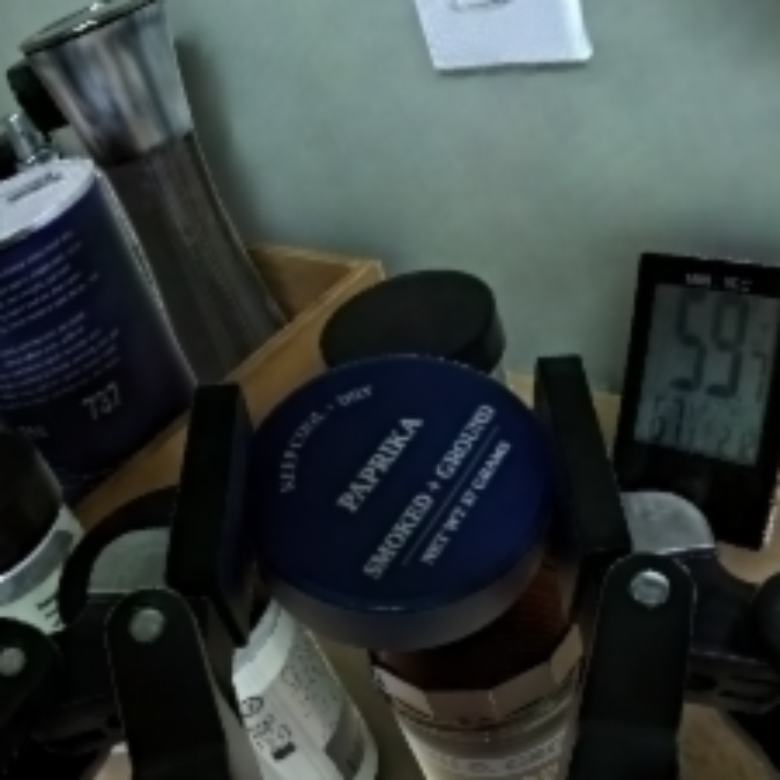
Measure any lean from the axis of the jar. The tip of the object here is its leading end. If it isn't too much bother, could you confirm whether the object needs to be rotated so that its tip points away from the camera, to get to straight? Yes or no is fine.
No
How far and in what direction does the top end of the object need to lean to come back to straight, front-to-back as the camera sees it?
14° away from the camera
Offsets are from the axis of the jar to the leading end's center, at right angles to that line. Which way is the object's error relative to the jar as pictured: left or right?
Left
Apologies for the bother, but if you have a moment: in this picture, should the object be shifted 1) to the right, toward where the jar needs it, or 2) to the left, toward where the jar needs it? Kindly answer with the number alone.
1
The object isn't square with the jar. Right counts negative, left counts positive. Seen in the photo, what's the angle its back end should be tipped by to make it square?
9°
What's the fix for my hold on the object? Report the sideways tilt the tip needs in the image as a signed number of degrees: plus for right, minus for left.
9°
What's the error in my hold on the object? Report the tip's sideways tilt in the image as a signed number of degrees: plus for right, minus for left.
-9°
